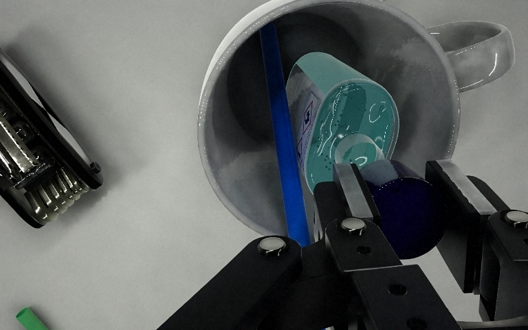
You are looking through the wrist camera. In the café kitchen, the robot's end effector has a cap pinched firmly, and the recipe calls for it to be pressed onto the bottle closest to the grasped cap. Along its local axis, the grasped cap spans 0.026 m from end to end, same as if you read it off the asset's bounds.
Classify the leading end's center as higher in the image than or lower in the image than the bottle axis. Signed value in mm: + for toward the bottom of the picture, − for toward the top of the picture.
4.5
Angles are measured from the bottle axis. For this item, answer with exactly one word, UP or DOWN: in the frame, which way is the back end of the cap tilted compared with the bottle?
UP
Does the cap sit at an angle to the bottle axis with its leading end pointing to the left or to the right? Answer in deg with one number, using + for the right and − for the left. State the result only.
5
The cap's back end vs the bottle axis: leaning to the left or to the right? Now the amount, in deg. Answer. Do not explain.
5° left
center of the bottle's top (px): [354, 154]
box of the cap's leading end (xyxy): [348, 159, 420, 228]
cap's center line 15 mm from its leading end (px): [395, 207]
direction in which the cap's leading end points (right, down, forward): [0.00, -0.21, 0.98]
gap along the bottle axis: 26.5 mm
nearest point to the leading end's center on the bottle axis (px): [375, 181]
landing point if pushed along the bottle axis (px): [362, 166]
